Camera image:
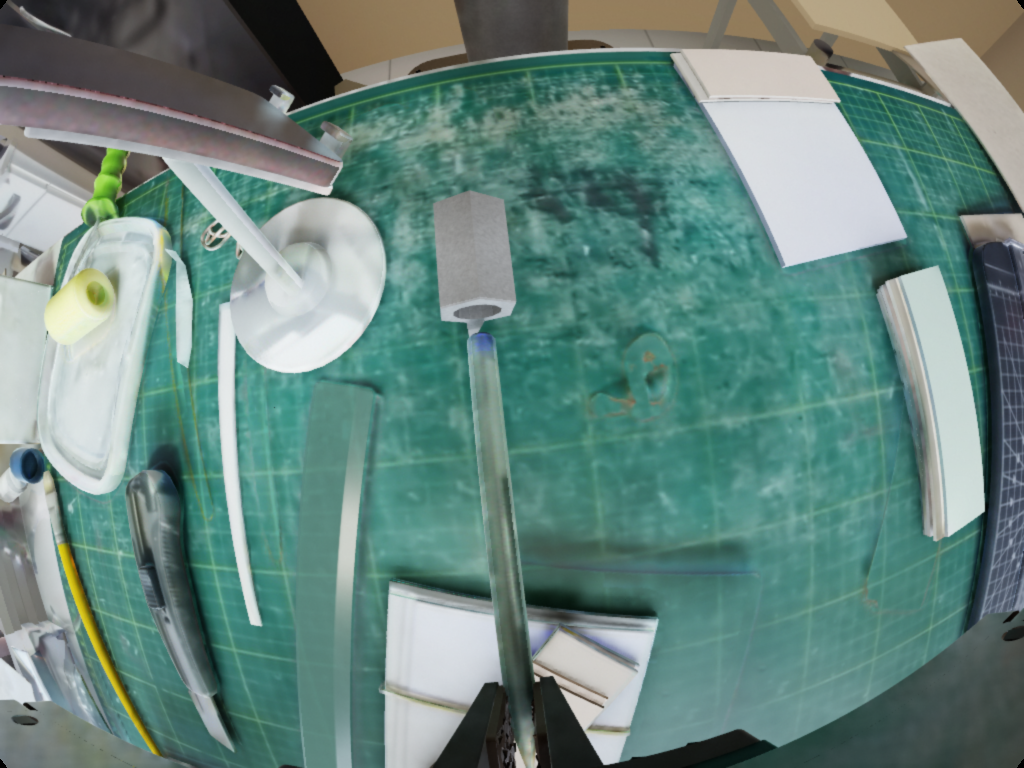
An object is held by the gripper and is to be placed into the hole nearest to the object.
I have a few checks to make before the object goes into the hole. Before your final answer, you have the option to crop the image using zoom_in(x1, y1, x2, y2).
zoom_in(410, 280, 570, 440)
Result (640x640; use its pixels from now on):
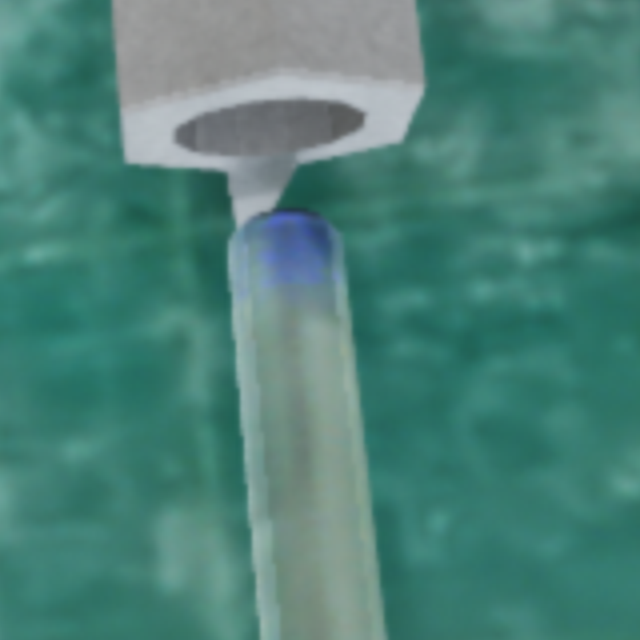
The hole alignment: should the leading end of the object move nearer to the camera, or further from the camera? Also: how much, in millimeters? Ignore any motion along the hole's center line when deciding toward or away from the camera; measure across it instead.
9.9 mm nearer
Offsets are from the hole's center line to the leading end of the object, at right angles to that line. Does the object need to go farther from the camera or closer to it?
Closer to the camera, by 9.9 mm.
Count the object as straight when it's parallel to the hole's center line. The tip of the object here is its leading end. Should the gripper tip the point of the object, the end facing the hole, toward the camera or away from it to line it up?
Toward the camera
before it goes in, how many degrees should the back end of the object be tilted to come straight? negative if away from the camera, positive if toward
-14°
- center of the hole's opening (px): (269, 128)
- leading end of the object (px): (283, 228)
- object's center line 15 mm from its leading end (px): (299, 397)
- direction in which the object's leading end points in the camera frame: [-0.11, -0.93, 0.35]
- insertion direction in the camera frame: [-0.11, -0.99, 0.12]
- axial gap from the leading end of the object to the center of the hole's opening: 5.8 mm
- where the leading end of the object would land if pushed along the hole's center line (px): (276, 162)
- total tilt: 14 deg
